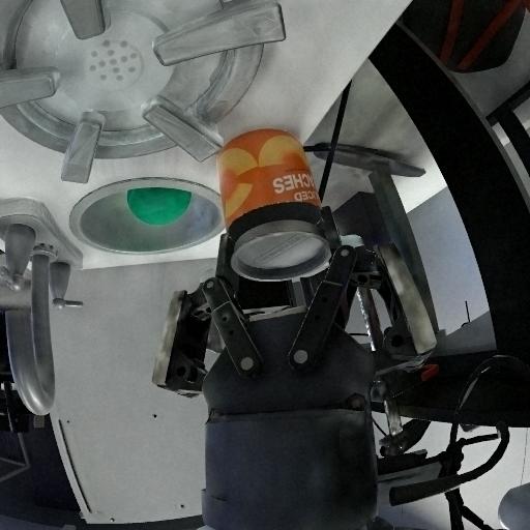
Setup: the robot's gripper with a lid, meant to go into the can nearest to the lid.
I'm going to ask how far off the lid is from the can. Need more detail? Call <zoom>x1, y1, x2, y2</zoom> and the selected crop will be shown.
<zoom>190, 150, 350, 310</zoom>
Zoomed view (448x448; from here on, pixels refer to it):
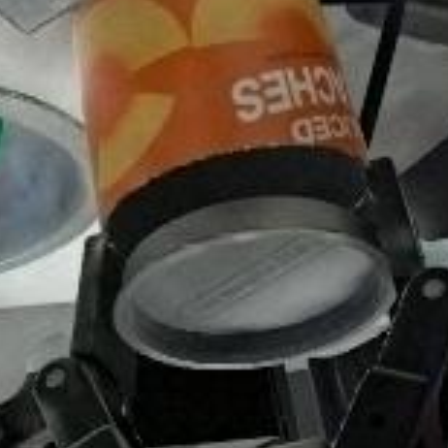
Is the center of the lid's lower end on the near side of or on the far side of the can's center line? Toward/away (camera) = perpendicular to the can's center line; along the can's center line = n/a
far side
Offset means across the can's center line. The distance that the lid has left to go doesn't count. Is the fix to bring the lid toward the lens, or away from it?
Toward the lens, 6 mm.
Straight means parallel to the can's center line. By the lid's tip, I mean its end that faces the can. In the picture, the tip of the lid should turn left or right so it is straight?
left
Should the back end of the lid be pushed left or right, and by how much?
Right, 3.0°
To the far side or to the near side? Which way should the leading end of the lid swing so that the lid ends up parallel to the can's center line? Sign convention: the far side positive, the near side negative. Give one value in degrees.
-13.0
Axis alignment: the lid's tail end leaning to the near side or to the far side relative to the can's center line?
near side
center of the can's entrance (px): (239, 210)
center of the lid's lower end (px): (252, 274)
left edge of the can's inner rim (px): (108, 240)
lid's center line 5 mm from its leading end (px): (255, 292)
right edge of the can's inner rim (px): (370, 183)
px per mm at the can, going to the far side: 1.6
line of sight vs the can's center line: 68.1°
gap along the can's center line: 14 mm
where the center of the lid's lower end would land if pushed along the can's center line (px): (240, 220)
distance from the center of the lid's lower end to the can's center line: 6 mm
